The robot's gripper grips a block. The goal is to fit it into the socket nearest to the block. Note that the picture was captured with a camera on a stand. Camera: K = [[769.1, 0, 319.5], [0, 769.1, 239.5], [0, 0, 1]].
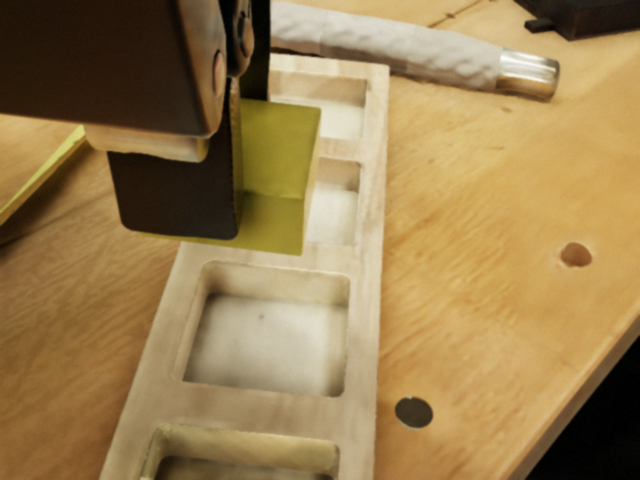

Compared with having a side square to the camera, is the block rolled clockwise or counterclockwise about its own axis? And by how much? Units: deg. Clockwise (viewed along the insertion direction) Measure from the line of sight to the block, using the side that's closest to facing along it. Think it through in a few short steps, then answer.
Across its leading end, its midline runs from [156, 189] to [311, 209]
Square to the camera, that would run from [154, 199] to [311, 198]
So it's rolled about 11° clockwise
Answer: Clockwise, 11°

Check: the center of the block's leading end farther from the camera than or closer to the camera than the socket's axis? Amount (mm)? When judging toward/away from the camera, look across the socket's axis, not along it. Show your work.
Leading end at [233, 199], socket at [267, 323]
Gap along the axis ≈ 36.1 mm
Pushed straight in, it lands at [234, 318]
Its miss has a component of 5.2 px farther from the camera
Scale that way ≈ 3.12 px/mm
Offset = 5.2 / 3.12 = 1.7 mm
Answer: Farther, 1.7 mm

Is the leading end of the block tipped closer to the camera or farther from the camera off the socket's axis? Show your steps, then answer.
Leading end at [233, 199]
10 mm back along its center line: [233, 162]
If it were straight, that would be at [233, 159]
The difference has a component of 2.3 px closer to the camera
At about 2.96 px/mm, that's 2.3 / 2.96 = 0.8 mm
Its tail end leans asin(0.8 / 10) = 5° that way, so its leading end points farther from the camera
Answer: Farther

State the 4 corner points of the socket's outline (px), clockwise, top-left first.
[204, 259], [352, 275], [343, 399], [168, 380]

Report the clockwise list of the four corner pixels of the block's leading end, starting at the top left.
[173, 147], [318, 165], [302, 258], [138, 237]

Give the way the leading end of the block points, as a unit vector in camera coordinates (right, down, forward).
[-0.07, 0.70, 0.71]

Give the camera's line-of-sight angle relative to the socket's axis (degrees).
42°

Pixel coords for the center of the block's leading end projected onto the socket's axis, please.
[272, 205]
